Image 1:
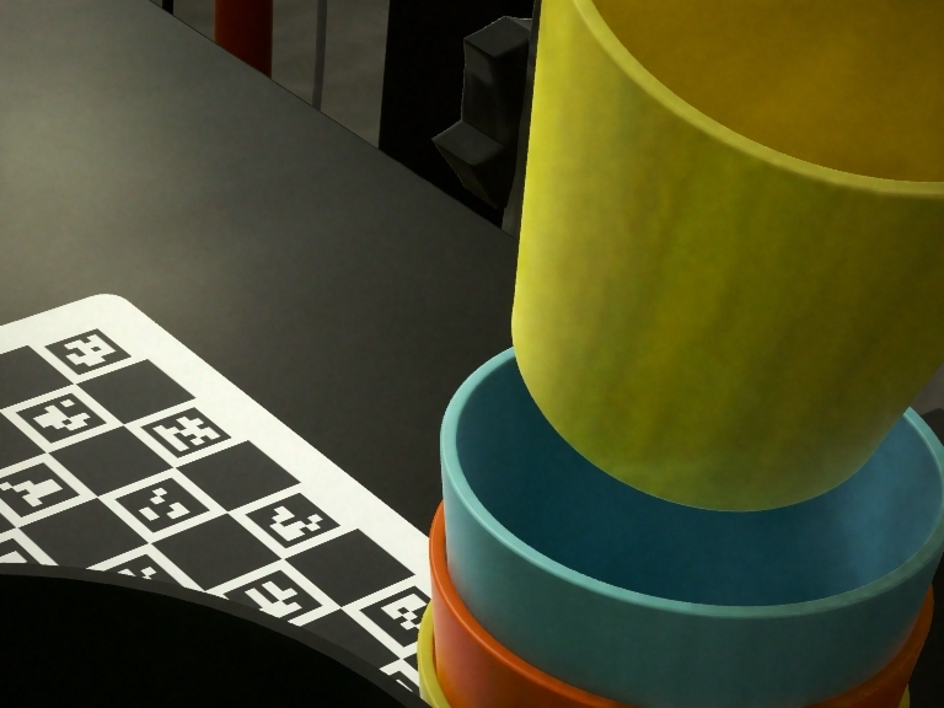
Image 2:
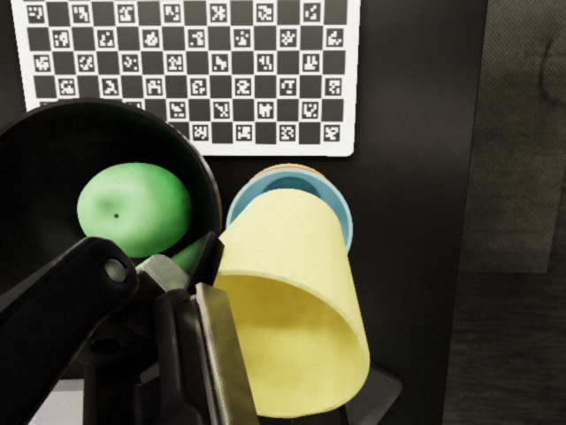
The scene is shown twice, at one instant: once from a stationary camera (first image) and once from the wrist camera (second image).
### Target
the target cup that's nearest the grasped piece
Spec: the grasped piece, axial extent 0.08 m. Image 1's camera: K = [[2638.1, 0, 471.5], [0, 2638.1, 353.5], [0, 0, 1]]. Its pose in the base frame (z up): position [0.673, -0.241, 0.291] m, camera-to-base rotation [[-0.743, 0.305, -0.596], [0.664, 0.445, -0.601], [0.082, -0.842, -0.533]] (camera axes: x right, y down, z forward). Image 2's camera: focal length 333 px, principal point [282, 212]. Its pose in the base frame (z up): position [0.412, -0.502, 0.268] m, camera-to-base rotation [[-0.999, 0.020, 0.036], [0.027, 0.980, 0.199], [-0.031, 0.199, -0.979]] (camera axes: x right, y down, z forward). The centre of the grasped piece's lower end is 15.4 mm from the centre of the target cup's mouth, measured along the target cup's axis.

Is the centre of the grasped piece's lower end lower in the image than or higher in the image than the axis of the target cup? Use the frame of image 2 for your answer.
higher
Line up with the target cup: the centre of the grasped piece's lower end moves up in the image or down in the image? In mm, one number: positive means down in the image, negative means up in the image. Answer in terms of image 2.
3.2
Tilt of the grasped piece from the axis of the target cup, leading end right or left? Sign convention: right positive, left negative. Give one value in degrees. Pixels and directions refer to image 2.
8
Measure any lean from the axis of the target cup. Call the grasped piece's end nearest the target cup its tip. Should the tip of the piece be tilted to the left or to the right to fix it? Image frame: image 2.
The tip should be tilted to the left.
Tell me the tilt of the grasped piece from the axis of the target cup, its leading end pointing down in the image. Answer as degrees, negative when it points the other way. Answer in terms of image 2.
-18
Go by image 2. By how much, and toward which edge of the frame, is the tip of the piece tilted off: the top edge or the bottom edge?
18° toward the top edge
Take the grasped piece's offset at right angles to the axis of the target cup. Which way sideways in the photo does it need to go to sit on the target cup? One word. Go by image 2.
left
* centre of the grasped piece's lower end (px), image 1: [701, 357]
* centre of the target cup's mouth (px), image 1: [698, 455]
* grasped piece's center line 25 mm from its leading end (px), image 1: [744, 247]
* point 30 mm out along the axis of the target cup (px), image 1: [725, 283]
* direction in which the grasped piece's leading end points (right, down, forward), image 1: [-0.17, 0.61, 0.77]
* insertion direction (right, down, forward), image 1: [-0.08, 0.84, 0.53]
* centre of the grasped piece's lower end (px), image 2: [290, 233]
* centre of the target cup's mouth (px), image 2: [288, 231]
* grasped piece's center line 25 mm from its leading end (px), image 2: [283, 260]
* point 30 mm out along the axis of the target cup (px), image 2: [288, 246]
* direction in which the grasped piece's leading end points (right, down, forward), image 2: [0.16, -0.49, 0.86]
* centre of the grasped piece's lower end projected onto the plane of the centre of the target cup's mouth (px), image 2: [290, 226]
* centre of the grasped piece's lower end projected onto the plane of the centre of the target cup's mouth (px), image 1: [688, 442]
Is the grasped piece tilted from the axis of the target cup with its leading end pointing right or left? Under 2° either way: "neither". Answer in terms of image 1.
left
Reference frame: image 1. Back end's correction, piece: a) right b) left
b
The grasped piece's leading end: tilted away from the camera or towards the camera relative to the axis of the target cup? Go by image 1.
away
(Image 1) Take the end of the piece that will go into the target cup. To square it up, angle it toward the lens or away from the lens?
Toward the lens
